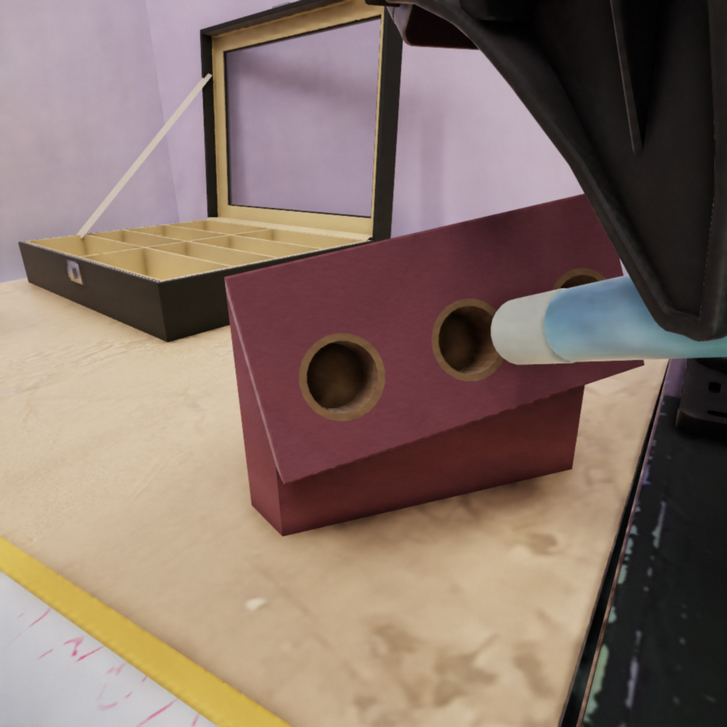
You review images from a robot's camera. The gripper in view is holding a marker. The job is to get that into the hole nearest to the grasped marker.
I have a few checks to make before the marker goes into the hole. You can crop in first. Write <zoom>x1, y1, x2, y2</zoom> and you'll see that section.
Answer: <zoom>377, 100, 727, 450</zoom>
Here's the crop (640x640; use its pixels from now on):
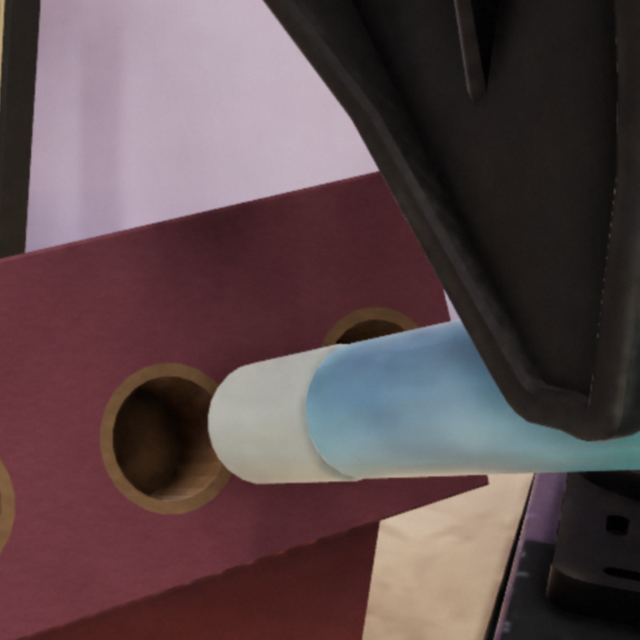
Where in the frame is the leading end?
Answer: (254, 424)
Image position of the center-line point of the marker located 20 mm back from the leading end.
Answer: (334, 414)
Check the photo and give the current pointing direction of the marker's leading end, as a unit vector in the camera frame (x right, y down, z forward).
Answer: [-0.33, 0.02, 0.94]
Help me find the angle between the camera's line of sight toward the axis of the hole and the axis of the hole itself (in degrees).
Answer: 25°
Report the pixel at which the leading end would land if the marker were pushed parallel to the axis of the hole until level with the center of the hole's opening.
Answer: (205, 429)
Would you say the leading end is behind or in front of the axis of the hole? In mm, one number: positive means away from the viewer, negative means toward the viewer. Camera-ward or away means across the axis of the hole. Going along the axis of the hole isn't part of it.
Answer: +7.2
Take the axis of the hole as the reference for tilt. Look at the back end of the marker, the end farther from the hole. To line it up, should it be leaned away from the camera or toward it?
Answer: Toward it
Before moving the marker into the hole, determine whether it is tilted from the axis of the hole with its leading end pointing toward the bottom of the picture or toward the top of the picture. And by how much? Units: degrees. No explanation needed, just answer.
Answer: 0°
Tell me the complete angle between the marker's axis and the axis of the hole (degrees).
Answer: 6°
